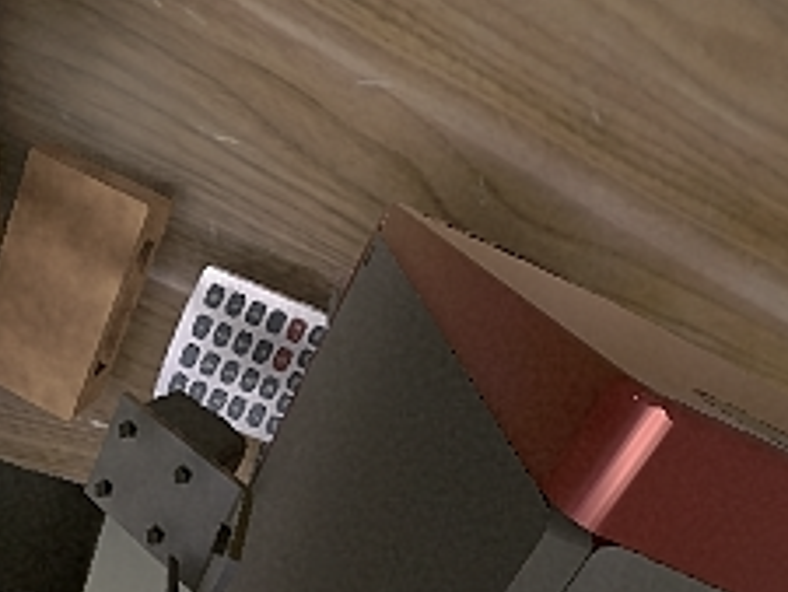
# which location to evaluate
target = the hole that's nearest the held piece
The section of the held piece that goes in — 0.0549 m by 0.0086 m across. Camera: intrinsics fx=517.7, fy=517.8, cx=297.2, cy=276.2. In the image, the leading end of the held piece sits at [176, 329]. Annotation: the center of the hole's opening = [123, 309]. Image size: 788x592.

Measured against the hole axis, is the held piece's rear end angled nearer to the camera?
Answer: No

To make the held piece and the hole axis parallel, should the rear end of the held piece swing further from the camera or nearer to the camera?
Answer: Nearer

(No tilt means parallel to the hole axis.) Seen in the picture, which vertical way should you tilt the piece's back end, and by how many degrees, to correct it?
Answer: Down, 5°

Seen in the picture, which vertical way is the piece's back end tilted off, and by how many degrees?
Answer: Up, 5°

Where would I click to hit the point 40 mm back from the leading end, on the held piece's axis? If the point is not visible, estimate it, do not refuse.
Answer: [279, 370]

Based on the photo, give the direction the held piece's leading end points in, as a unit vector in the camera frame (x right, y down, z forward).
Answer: [-0.91, -0.39, -0.11]

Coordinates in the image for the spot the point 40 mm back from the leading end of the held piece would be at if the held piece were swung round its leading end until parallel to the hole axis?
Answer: [276, 380]

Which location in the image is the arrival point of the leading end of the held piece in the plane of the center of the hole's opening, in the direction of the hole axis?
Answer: [126, 303]
